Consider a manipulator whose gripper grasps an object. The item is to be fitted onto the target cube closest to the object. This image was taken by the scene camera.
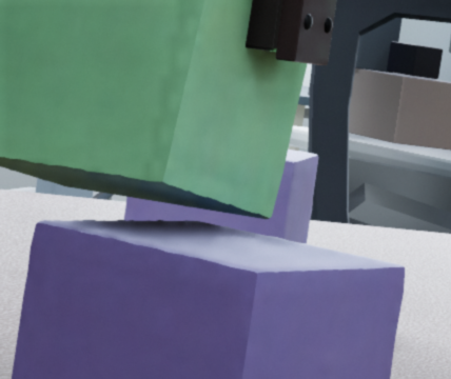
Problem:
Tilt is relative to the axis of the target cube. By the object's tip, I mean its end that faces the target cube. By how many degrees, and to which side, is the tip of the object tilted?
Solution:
2.9° to the left
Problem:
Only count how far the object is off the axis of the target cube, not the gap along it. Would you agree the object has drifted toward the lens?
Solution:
No
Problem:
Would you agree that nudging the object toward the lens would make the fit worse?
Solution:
No
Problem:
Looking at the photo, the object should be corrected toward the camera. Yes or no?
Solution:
Yes
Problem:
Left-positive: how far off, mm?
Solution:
26.9 mm
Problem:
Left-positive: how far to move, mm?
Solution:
-26.9 mm
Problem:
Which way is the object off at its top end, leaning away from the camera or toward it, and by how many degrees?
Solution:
Away from the camera, 8.4°
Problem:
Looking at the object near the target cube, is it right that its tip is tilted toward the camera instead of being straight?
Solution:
Yes
